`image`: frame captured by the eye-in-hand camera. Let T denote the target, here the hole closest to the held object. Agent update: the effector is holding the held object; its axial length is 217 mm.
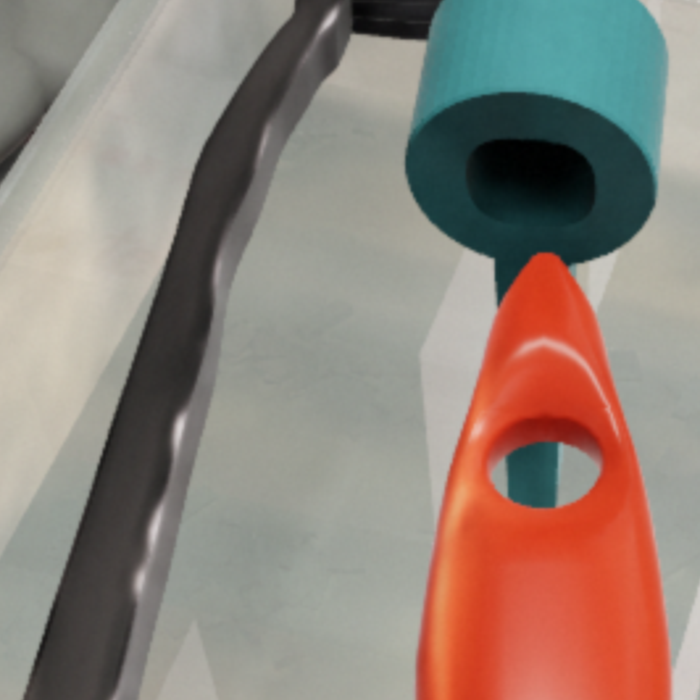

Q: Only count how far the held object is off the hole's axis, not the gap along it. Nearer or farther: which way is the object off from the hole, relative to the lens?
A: Farther
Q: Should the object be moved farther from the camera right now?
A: No
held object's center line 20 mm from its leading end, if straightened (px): [526, 419]
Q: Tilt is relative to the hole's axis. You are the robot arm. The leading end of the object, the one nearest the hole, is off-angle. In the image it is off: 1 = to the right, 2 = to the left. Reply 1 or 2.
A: 2
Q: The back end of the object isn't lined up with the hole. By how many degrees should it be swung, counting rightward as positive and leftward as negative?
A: -5°
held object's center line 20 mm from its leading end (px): [545, 418]
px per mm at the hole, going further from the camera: 6.9
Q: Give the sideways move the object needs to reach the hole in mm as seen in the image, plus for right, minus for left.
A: -2.6 mm
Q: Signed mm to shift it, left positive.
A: 2.6 mm
